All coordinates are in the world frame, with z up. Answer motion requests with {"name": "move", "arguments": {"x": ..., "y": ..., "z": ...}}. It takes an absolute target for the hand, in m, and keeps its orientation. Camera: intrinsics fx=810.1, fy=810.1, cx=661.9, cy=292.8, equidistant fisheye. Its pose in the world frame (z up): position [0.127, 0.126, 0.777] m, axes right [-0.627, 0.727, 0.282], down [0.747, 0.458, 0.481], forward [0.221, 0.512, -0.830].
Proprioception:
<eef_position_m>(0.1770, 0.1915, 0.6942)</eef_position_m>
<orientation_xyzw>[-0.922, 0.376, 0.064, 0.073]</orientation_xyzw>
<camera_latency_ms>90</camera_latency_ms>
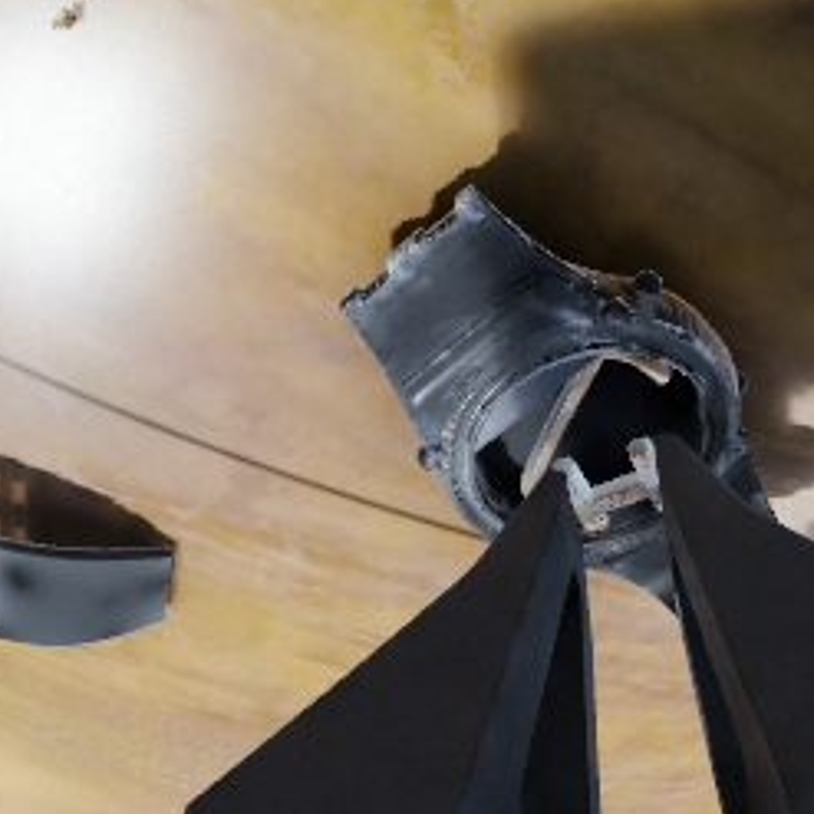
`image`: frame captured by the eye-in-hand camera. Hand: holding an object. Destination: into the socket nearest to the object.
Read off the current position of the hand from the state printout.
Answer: (0.1770, 0.1915, 0.6942)
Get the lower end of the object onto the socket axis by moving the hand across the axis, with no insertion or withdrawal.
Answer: {"name": "move", "arguments": {"x": 0.1782, "y": 0.1903, "z": 0.6942}}
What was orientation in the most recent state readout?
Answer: [-0.922, 0.376, 0.064, 0.073]
